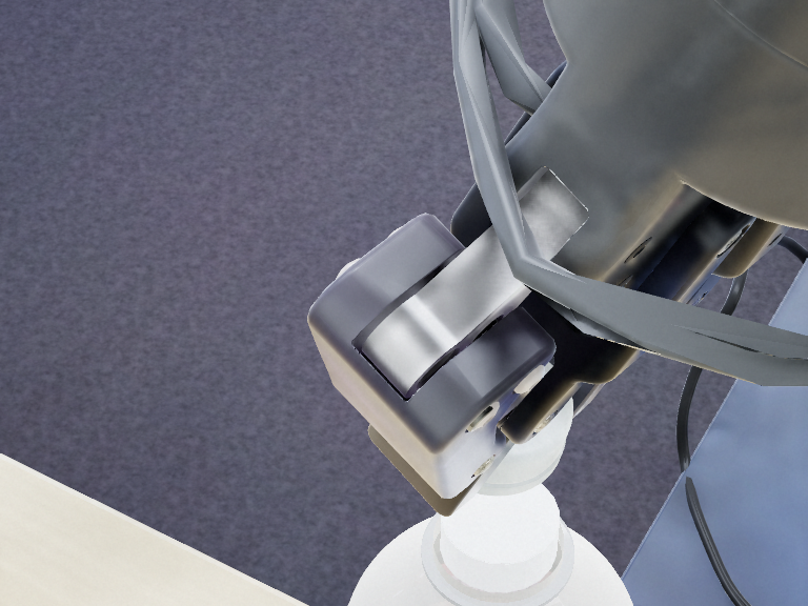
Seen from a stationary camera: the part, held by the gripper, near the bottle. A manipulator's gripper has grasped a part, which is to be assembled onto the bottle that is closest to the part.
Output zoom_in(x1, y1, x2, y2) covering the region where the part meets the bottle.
zoom_in(300, 266, 640, 606)
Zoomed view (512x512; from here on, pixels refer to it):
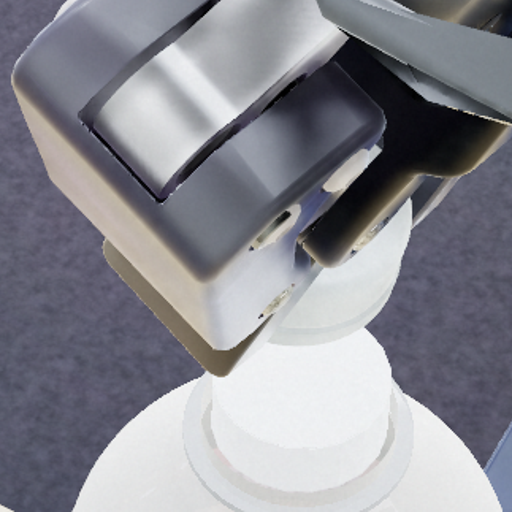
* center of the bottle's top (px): (302,375)
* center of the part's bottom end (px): (281,247)
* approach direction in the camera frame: [-0.01, 0.67, 0.74]
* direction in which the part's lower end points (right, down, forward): [-0.19, 0.59, 0.79]
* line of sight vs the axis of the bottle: 37.5°
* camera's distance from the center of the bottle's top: 46.6 cm
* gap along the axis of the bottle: 22.6 mm
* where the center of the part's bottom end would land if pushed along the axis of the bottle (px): (274,362)
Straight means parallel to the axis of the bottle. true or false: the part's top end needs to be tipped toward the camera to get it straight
false
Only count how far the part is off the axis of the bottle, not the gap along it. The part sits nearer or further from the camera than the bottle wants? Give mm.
Further, 1.7 mm.
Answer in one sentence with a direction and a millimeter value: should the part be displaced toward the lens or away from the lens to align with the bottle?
It should be displaced 1.7 mm toward the lens.
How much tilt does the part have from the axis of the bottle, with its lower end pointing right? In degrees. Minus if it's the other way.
-10.5
